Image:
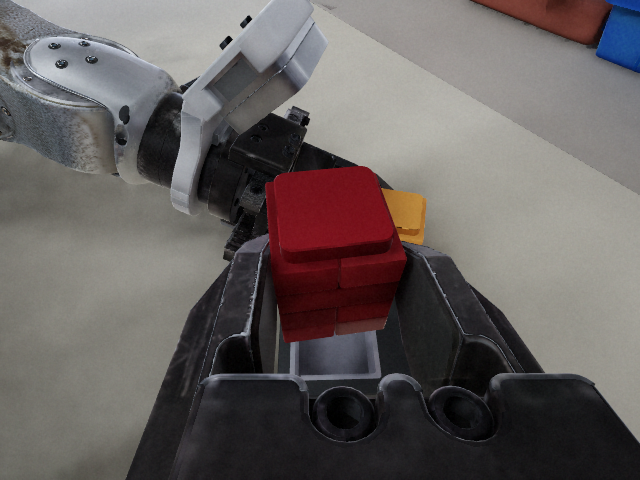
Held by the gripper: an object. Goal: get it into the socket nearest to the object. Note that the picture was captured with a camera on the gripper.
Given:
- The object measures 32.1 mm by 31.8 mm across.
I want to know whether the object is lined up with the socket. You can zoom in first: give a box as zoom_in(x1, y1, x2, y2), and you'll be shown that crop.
zoom_in(160, 110, 460, 410)
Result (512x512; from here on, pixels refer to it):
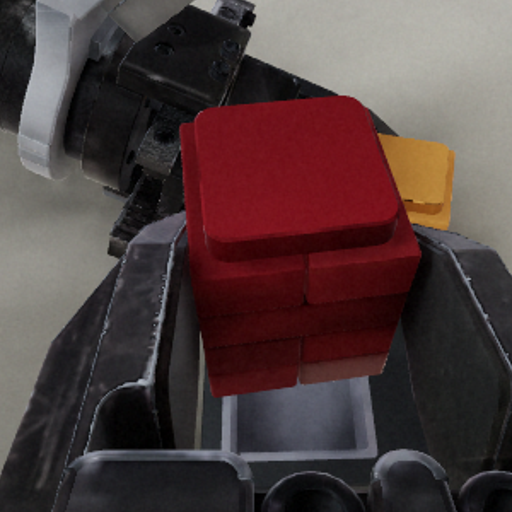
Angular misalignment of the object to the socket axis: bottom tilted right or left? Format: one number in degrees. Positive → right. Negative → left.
-1
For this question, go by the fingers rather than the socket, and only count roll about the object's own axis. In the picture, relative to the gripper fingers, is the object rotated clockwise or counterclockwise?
It's rotated counterclockwise.
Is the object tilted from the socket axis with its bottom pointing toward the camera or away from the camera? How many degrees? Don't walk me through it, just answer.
0°
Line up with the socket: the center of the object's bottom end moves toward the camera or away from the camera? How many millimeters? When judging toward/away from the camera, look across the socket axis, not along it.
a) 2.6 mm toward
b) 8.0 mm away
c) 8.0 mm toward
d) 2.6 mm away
d
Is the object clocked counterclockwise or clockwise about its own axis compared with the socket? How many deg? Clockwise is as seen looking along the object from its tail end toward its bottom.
counterclockwise, 7°
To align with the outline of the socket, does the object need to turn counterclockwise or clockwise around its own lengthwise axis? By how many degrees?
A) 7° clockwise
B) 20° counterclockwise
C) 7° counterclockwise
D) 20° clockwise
A
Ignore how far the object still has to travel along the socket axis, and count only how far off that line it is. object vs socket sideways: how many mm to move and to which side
2.7 mm, right
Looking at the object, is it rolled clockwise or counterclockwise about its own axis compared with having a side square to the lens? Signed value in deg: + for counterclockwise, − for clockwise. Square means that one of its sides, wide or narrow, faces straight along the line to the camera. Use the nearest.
11
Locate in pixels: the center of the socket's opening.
[296, 385]
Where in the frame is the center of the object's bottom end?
[285, 312]
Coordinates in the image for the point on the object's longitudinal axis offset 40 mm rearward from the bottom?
[290, 175]
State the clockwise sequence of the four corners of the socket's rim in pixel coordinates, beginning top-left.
[232, 330], [353, 326], [368, 449], [229, 453]
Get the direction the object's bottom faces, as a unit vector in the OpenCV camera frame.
[0.00, 0.63, 0.78]
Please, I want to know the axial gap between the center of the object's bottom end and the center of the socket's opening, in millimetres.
41.4 mm
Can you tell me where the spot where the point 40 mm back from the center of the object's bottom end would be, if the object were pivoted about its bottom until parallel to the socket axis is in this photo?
[284, 175]
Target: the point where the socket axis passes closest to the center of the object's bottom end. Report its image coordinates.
[298, 301]
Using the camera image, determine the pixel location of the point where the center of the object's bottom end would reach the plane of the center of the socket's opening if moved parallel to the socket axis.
[285, 395]
